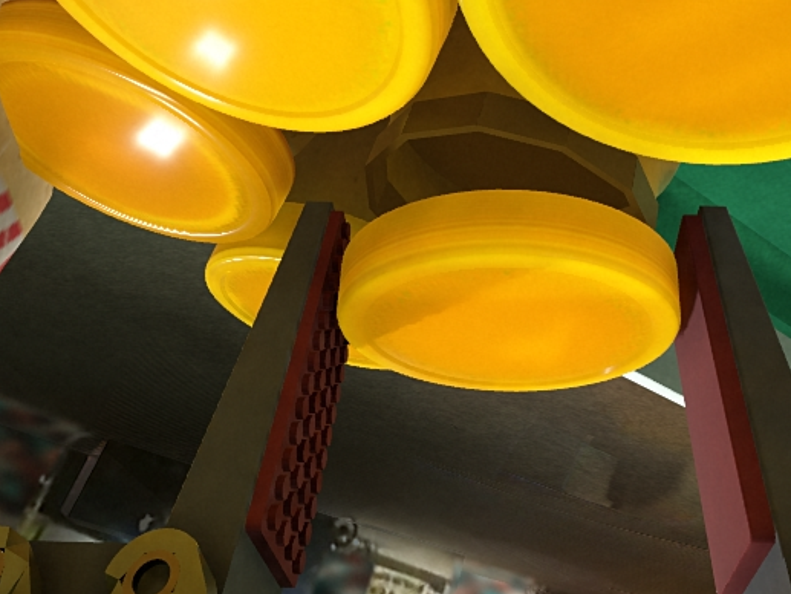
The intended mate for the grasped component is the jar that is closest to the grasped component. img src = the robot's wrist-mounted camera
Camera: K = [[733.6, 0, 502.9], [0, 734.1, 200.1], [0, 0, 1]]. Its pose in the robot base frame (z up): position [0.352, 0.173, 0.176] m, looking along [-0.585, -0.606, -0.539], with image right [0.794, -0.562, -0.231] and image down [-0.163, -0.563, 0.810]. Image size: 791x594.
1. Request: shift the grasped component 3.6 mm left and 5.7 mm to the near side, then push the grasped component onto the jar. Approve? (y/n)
No. Swing the grasped component's rear end 12° left, pivoting on its leading end. Then make that move, and guide it straight on.
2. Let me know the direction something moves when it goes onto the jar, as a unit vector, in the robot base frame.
[0.00, 0.00, -1.00]
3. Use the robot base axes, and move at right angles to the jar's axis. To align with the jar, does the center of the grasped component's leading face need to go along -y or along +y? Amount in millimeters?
6.7 mm +y
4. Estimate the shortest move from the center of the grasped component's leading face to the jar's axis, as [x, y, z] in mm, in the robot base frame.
[1.2, 6.7, 0.0]
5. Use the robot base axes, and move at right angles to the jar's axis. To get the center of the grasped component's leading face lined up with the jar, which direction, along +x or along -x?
+x
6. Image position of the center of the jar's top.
[503, 223]
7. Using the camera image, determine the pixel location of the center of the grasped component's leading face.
[508, 282]
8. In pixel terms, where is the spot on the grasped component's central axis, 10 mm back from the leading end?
[508, 334]
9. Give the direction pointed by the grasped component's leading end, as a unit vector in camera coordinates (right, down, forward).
[0.02, -0.83, 0.55]
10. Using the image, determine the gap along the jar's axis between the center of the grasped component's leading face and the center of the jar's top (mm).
8.2
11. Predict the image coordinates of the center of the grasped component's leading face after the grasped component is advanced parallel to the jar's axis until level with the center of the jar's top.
[519, 243]
